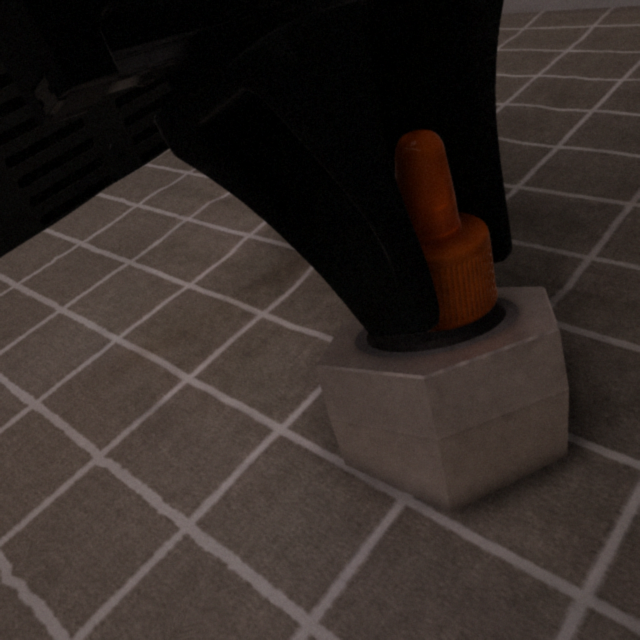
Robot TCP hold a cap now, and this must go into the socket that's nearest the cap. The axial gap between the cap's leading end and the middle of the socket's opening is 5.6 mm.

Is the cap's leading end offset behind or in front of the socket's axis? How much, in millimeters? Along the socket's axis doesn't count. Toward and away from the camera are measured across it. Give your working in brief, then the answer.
Leading end at (437,299), socket at (434,323)
Gap along the axis ≈ 5.6 mm
Pushed straight in, it lands at (441,318)
Its miss has a component of 3.6 px away from the viewer
Scale that way ≈ 1.15 px/mm
Offset = 3.6 / 1.15 = 3.1 mm
Final answer: behind, 3.1 mm
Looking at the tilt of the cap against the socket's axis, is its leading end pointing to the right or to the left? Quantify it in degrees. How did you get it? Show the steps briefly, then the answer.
Leading end at (437,299)
30 mm back along its center line: (424,196)
If it were straight, that would be at (414,191)
The difference has a component of 8.9 px to the right
At about 4.03 px/mm, that's 8.9 / 4.03 = 2.2 mm
Its rear end leans asin(2.2 / 30) = 4° that way, so its leading end points to the left
Final answer: left, 4°
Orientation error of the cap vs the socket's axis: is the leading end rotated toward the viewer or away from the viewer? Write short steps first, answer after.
If it were straight, the cap would be seen about 74° from end-on
It's seen about 59° from end-on
Its rear end leans 74 - 59 = 15° toward the viewer, so its leading end points away from the viewer
Final answer: away
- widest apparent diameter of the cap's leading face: 119 px
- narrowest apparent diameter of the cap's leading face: 60 px
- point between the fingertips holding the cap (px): (441,291)
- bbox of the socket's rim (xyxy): [366, 299, 506, 352]
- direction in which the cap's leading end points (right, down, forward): [0.20, 0.83, 0.51]
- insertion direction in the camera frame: [0.25, 0.93, 0.27]
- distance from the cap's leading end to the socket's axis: 3.8 mm
